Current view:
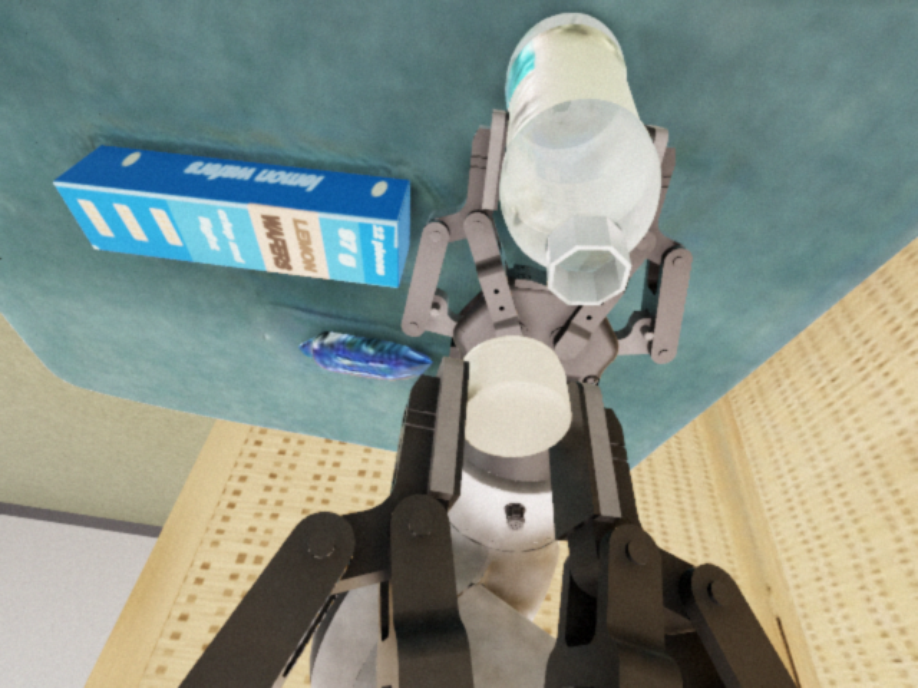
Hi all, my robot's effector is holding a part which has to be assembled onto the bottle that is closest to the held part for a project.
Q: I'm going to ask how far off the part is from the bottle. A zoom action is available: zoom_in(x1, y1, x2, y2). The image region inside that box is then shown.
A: zoom_in(290, 80, 700, 490)
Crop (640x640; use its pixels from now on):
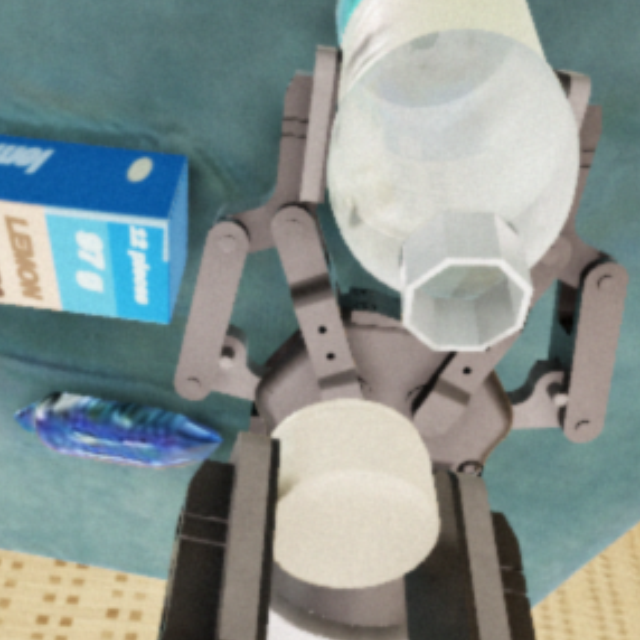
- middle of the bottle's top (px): (465, 307)
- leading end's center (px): (342, 459)
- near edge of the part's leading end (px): (333, 398)
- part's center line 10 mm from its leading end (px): (346, 498)
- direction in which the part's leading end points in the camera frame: [0.01, -0.64, 0.77]
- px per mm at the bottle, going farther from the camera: 3.8

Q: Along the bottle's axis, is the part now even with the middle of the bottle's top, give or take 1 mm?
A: no
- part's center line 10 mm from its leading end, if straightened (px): (341, 504)
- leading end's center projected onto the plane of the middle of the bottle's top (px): (345, 350)

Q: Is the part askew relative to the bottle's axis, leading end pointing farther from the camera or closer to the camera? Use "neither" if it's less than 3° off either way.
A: farther

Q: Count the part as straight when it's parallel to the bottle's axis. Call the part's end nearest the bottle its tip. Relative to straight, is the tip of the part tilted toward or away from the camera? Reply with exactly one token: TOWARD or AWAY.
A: AWAY

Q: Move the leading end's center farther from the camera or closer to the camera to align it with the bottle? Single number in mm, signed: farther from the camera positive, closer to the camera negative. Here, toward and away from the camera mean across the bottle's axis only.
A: -9.8

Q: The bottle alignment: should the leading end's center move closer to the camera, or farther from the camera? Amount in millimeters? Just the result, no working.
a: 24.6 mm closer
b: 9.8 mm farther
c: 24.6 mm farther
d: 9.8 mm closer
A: d
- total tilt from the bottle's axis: 10°
